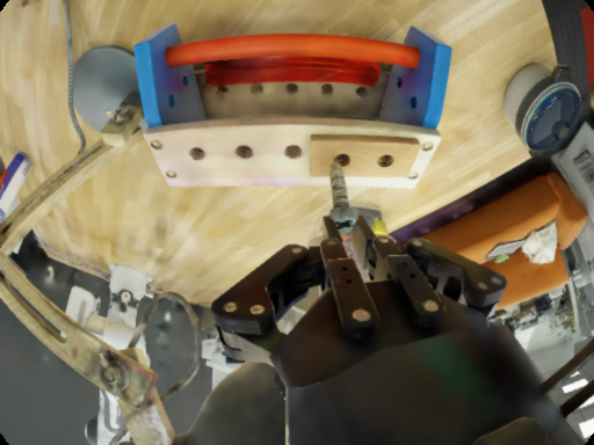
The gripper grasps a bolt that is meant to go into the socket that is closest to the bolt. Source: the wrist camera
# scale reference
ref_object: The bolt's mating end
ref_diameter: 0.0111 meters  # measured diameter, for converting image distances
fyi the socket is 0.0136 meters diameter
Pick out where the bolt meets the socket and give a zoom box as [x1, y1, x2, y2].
[280, 120, 400, 240]
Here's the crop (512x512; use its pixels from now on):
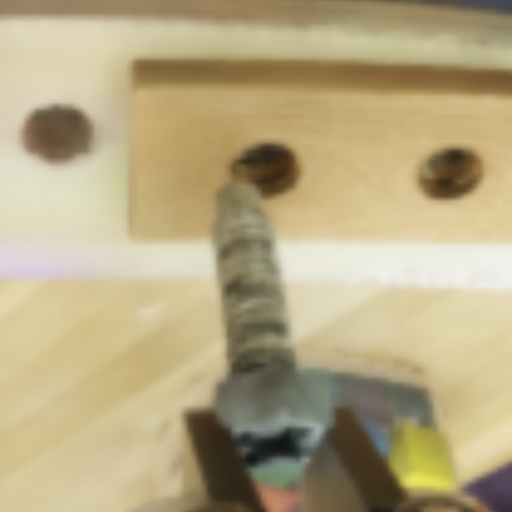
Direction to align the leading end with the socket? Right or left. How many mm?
6.0 mm right
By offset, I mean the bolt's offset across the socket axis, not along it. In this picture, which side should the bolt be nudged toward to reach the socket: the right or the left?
It should be nudged toward the right.
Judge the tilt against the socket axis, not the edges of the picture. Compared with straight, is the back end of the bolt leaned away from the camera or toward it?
Away from the camera
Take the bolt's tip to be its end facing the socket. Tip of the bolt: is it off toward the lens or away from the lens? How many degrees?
Toward the lens, 5°
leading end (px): (236, 194)
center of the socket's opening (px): (265, 172)
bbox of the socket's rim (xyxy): [230, 145, 301, 197]
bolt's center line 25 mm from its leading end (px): (254, 308)
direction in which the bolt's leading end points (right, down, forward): [-0.03, -0.89, 0.45]
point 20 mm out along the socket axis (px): (279, 252)
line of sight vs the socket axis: 45°
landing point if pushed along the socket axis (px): (233, 173)
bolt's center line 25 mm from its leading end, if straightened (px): (252, 301)
